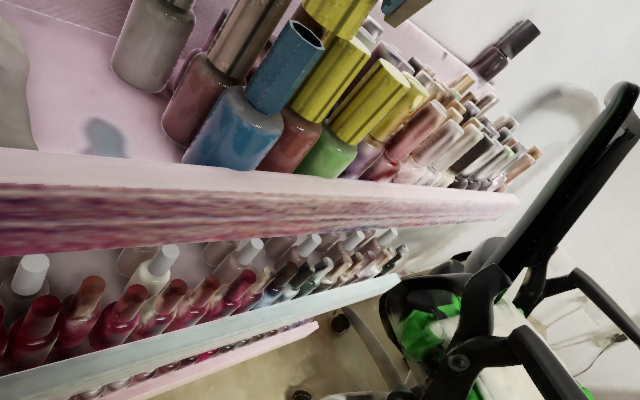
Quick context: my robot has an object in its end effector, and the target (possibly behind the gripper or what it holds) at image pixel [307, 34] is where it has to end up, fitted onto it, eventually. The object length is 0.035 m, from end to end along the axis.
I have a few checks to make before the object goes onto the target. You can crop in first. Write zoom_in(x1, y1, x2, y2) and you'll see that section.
zoom_in(260, 0, 370, 110)
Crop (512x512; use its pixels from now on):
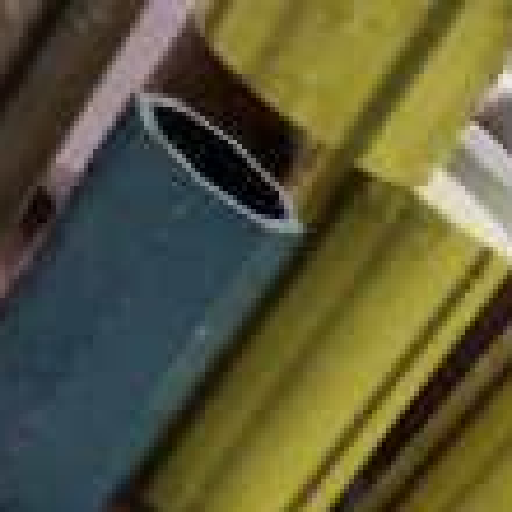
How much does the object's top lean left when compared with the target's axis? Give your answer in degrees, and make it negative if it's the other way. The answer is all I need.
3
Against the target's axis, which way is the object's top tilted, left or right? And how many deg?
Left, 3 degrees
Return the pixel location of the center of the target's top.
[220, 162]
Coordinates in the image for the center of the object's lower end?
[312, 100]
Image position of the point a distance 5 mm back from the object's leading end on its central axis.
[351, 38]
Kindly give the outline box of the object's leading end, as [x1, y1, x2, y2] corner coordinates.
[192, 7, 426, 192]
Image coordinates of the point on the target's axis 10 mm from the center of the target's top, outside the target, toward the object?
[298, 48]
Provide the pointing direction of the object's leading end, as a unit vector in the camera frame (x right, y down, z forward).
[-0.55, 0.64, 0.53]
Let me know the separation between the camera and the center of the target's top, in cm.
14.5 cm
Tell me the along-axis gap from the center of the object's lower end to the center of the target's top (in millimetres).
8.2 mm
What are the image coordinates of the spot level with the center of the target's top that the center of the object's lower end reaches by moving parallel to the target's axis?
[247, 192]
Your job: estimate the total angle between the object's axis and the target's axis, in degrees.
3 degrees
